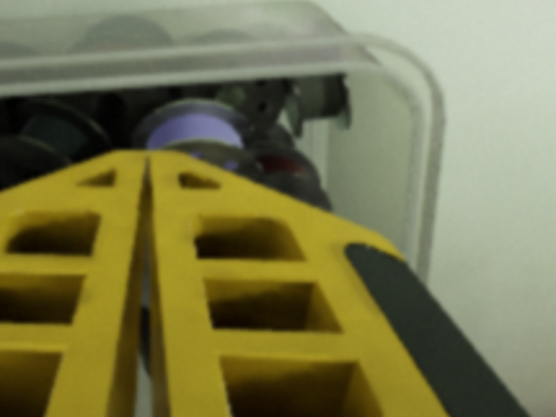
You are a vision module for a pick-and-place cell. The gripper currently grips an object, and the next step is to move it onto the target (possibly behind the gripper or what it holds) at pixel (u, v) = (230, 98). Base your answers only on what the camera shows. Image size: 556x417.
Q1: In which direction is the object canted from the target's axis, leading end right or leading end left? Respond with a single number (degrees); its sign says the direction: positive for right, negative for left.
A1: 1.9

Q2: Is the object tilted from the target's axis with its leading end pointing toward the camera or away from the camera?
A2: Toward

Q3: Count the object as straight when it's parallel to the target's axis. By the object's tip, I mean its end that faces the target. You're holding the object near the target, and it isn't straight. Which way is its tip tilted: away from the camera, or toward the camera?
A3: toward
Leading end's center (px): (193, 145)
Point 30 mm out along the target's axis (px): (257, 209)
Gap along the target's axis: 13.6 mm
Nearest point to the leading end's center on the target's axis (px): (240, 141)
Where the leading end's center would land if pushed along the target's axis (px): (187, 102)
